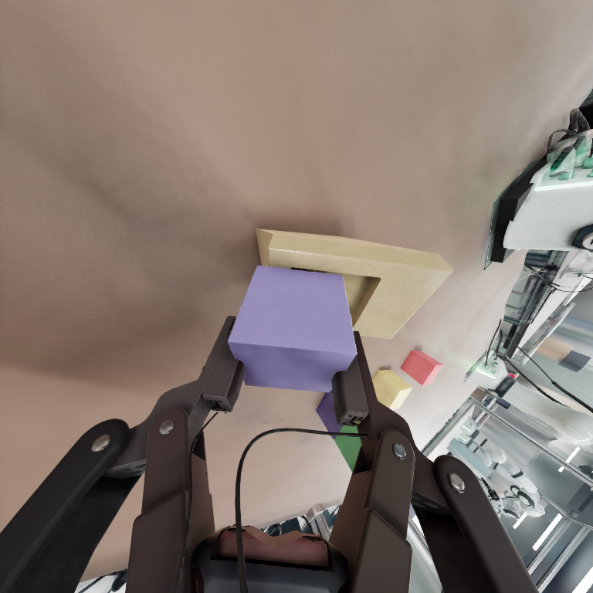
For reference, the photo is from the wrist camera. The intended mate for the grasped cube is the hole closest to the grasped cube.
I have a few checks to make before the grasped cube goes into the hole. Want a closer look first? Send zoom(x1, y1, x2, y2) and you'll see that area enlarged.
zoom(120, 110, 440, 430)
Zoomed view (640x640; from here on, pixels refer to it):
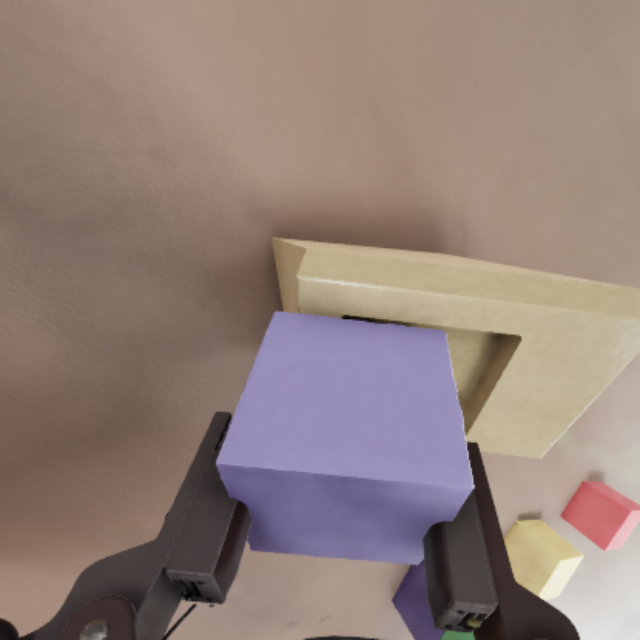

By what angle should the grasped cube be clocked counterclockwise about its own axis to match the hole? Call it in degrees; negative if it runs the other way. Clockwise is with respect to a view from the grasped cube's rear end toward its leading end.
0

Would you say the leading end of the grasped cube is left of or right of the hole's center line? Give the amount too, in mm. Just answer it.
Left, 24 mm

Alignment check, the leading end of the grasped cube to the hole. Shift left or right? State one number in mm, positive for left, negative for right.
-24

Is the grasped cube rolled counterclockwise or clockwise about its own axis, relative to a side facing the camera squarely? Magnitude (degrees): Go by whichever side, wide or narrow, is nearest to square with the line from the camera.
Clockwise, 1°

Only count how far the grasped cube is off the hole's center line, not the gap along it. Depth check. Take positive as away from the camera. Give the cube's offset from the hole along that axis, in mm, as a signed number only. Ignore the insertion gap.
-6

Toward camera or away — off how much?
6 mm toward the camera.

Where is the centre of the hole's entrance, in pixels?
(413, 385)

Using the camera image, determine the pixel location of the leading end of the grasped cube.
(353, 376)

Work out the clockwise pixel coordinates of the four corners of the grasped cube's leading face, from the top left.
(274, 308), (447, 329), (412, 426), (283, 411)

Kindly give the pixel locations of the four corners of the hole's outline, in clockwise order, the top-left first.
(341, 314), (524, 336), (466, 436), (332, 421)

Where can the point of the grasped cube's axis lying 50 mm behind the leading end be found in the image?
(341, 495)

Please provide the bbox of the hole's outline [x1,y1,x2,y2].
[332, 314, 524, 436]

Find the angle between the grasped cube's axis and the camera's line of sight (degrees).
46°

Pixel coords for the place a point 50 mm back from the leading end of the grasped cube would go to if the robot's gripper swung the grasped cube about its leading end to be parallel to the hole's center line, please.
(341, 495)

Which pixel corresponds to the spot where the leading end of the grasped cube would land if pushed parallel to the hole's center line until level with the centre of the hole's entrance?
(353, 373)

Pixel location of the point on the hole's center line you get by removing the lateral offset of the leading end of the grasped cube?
(413, 387)
